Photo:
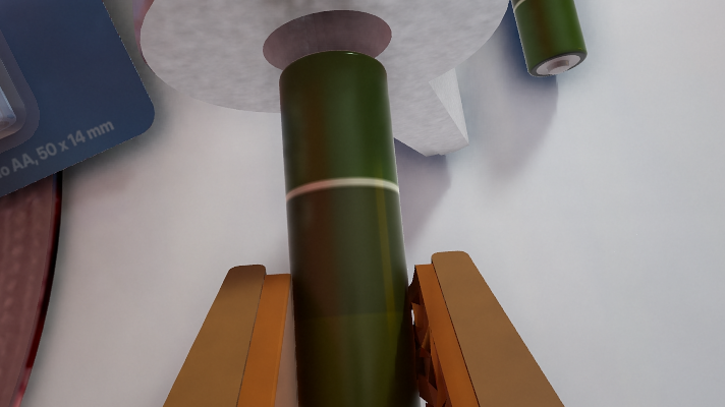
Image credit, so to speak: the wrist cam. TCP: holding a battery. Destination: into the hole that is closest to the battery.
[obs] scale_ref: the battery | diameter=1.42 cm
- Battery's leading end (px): [331, 65]
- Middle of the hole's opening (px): [327, 45]
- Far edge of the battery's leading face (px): [335, 88]
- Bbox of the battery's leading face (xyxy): [282, 39, 381, 88]
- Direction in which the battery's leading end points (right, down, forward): [-0.08, -0.97, 0.22]
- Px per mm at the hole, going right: 7.4
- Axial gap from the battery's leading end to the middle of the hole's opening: 3.2 mm
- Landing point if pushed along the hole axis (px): [328, 43]

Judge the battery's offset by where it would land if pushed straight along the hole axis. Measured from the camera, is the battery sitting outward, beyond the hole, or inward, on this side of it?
Inward

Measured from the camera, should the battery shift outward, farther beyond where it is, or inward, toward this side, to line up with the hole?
Outward

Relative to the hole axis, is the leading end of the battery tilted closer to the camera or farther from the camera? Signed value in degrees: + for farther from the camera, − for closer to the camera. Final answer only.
3.3

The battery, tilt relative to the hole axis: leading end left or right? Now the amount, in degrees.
3.7 deg right

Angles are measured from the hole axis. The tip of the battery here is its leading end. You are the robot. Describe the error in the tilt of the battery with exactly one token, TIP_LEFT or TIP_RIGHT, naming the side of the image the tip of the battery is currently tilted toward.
TIP_RIGHT
